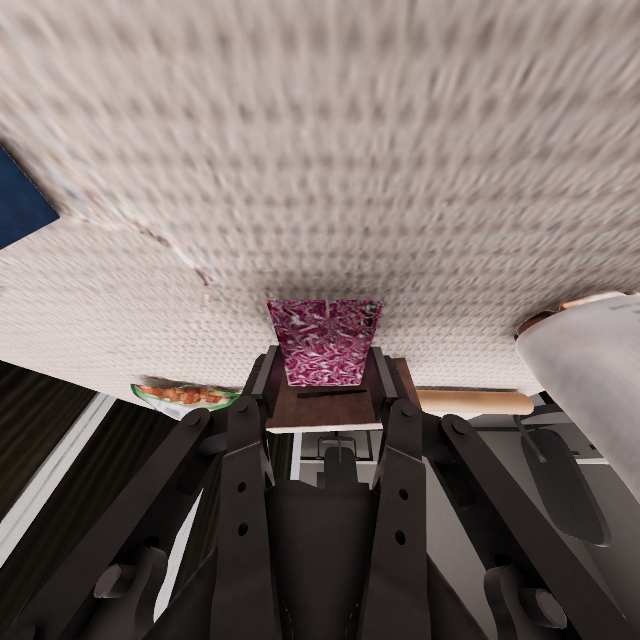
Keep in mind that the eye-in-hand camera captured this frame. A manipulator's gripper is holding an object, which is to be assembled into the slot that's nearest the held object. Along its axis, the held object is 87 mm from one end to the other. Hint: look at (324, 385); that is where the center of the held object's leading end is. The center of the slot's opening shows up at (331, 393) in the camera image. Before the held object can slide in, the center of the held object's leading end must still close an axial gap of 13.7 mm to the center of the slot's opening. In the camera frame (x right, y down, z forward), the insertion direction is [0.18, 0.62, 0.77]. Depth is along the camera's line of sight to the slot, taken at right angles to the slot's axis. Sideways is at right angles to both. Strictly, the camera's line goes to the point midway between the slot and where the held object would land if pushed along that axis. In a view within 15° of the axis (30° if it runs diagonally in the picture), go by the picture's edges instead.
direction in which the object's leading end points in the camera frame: [0.02, 0.72, 0.70]
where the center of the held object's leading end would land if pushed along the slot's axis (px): (326, 391)

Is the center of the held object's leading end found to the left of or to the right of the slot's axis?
left

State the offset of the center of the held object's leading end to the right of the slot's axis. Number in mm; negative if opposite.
-2.3

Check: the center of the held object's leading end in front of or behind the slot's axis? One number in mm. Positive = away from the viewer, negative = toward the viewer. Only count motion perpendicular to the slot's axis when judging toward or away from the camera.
3.7

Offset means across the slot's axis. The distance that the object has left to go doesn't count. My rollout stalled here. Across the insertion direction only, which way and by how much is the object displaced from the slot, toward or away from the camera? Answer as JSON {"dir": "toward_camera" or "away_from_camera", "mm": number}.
{"dir": "away_from_camera", "mm": 3.7}

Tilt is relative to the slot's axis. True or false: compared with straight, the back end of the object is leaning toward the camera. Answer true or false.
false

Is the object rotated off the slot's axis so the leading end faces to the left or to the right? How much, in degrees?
11 degrees left

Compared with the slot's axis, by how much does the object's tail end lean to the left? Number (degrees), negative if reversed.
-11
